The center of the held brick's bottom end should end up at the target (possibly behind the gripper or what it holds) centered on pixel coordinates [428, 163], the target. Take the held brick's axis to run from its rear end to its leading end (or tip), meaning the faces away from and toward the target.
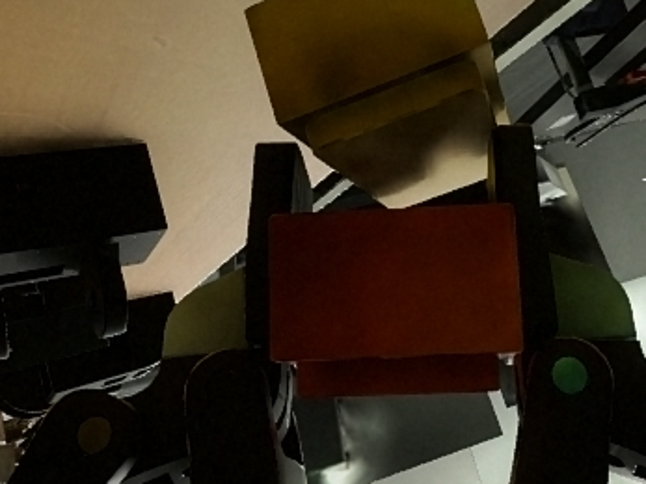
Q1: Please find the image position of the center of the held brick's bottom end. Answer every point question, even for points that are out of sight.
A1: [397, 248]

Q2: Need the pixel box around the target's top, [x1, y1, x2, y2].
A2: [305, 84, 512, 212]

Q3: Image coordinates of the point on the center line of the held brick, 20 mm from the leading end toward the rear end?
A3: [402, 368]

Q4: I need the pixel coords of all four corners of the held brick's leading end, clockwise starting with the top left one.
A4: [268, 213], [514, 201], [478, 271], [326, 277]

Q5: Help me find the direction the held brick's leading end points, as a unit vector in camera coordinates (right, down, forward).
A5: [-0.03, -0.97, 0.22]

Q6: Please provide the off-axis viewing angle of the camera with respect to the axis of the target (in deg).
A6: 76°

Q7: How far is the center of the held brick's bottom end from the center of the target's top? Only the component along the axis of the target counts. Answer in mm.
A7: 13 mm

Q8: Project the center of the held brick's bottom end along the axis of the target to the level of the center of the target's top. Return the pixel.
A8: [374, 177]

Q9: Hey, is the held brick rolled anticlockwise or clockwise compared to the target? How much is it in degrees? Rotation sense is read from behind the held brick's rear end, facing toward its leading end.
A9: clockwise, 11°

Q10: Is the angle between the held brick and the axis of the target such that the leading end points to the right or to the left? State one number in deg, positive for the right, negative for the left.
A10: 15

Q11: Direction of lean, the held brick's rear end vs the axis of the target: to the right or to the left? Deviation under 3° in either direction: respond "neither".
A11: left

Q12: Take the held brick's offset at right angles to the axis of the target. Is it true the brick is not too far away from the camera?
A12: Yes

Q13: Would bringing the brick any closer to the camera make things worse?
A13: Yes
